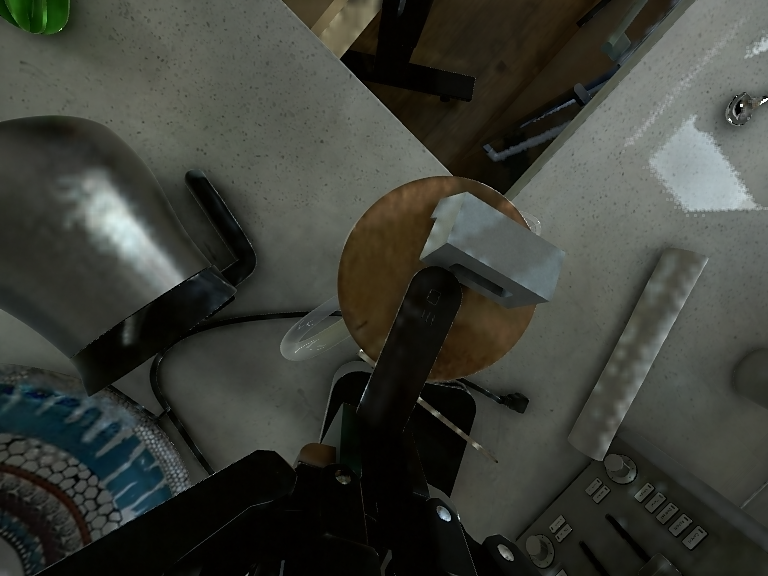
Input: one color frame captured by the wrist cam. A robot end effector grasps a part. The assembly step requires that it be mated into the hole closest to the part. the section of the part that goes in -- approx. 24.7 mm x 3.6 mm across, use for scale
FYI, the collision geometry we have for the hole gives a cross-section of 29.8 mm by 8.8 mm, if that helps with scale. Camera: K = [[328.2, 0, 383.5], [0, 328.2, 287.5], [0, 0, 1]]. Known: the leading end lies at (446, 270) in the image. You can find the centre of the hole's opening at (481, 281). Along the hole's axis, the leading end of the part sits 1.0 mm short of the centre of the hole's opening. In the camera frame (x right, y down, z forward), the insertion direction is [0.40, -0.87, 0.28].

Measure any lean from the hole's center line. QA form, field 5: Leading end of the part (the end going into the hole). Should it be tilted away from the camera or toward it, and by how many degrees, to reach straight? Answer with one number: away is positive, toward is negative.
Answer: 3.1°
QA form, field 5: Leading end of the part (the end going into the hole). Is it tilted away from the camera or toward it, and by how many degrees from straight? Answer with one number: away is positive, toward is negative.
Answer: -3.1°
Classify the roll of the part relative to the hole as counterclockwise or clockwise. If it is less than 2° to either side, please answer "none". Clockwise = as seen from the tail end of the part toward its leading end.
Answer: none
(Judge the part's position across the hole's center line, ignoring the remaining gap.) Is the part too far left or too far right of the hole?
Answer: left
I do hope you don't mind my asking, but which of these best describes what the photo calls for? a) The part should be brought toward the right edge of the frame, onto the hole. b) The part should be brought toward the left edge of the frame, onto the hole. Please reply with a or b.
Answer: a
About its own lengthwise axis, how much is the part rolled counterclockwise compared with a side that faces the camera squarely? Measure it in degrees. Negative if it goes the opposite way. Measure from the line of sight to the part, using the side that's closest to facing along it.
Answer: -19.7
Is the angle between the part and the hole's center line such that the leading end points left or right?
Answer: right
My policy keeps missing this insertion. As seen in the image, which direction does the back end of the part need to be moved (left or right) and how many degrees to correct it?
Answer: Right, 2.0 degrees
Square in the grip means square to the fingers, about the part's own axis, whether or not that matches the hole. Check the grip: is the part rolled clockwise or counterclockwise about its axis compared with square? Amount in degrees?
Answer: 1.2° clockwise
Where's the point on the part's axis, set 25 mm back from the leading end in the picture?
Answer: (423, 321)
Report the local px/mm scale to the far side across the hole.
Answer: 0.9
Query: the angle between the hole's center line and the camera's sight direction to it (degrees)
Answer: 66.3
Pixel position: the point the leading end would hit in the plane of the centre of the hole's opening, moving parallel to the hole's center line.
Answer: (446, 268)
